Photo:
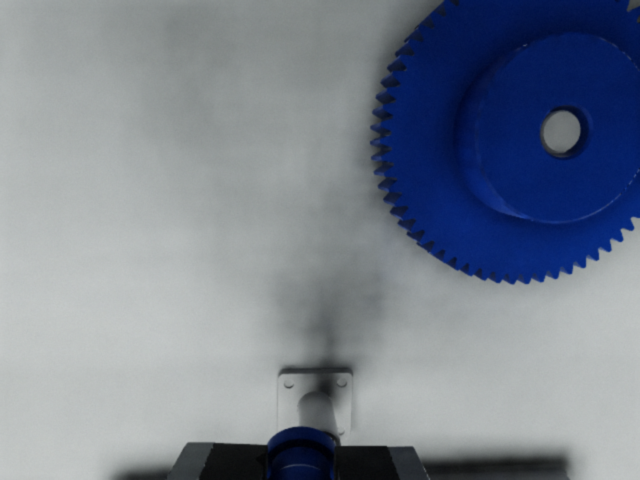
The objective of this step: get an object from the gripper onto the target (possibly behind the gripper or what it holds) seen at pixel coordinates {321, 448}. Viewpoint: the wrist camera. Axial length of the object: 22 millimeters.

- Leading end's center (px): [301, 453]
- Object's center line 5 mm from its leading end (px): [300, 474]
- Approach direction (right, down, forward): [-0.09, -0.18, 0.98]
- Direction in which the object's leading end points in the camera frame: [-0.01, -0.35, 0.94]
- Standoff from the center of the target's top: 1.4 mm
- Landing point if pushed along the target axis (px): [300, 449]

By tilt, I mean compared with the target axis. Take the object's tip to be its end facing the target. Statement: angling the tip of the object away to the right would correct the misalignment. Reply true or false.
false

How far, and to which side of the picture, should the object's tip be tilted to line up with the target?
5° to the left

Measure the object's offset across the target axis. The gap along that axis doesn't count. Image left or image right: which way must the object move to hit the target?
Image right

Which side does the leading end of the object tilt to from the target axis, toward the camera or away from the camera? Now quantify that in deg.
Toward, 10 deg

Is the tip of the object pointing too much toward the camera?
Yes
